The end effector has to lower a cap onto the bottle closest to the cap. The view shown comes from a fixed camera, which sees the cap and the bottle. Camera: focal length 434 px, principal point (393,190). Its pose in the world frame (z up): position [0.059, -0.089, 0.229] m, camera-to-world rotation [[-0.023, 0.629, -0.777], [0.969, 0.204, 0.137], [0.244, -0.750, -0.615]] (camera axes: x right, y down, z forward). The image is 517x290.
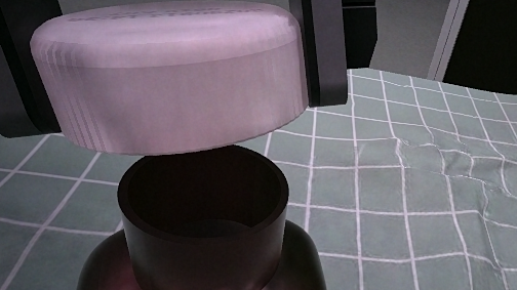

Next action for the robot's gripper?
Swing the cap's rear end 10° right and 13° toward the camera, pivoting on its leading end. Shift the cap 1.9 mm right and 1.8 mm away from the camera. Then slide it straight on.
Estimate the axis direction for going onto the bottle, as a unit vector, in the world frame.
[0.00, 0.00, -1.00]
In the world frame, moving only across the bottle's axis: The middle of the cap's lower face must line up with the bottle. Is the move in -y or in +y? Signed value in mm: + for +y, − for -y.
1.1
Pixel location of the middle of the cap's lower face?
(196,108)
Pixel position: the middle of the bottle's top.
(209,186)
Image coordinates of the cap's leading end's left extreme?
(66,123)
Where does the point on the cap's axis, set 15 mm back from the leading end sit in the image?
(176,23)
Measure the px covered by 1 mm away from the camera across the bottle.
3.0
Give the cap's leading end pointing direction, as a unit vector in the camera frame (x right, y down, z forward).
[0.00, 0.86, 0.50]
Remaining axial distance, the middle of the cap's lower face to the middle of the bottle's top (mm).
21.0 mm
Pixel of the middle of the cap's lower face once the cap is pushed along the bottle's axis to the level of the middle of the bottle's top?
(200,192)
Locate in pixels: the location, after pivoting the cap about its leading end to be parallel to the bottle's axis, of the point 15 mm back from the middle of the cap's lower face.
(193,29)
